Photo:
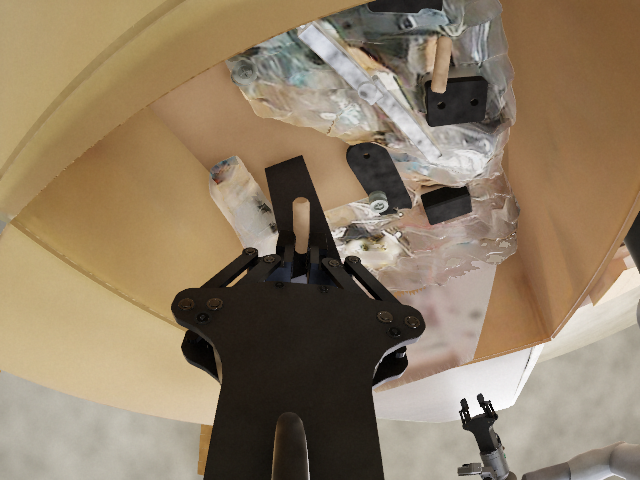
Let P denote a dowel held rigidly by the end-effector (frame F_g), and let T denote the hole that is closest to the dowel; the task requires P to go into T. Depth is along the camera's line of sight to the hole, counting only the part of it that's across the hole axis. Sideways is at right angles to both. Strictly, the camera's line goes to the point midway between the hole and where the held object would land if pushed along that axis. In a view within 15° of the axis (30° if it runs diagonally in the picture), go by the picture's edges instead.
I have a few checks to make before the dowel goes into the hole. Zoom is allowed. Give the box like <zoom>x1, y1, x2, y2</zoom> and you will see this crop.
<zoom>240, 200, 340, 300</zoom>
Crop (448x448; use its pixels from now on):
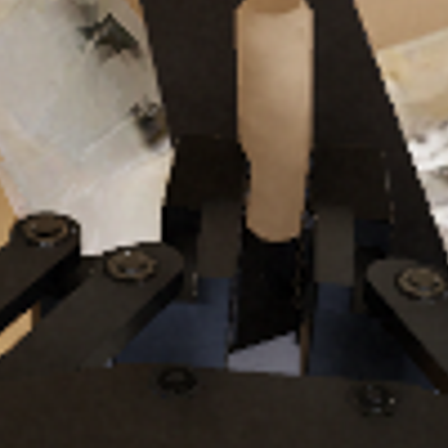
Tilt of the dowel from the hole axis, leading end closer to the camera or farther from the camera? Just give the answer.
Closer
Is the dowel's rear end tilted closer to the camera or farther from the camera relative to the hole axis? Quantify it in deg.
Farther, 10°
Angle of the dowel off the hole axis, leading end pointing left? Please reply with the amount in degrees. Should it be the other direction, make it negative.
19
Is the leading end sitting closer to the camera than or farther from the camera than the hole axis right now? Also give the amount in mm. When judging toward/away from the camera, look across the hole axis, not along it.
Farther, 0.5 mm
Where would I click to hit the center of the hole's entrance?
(297, 269)
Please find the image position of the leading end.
(277, 225)
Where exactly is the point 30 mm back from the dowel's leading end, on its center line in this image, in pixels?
(273, 1)
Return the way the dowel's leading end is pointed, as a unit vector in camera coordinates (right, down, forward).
[-0.02, 0.80, 0.60]
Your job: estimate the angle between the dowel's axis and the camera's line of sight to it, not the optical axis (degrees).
51°
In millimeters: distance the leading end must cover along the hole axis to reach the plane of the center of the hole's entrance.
9.0 mm
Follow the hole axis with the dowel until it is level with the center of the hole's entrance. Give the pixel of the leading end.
(297, 266)
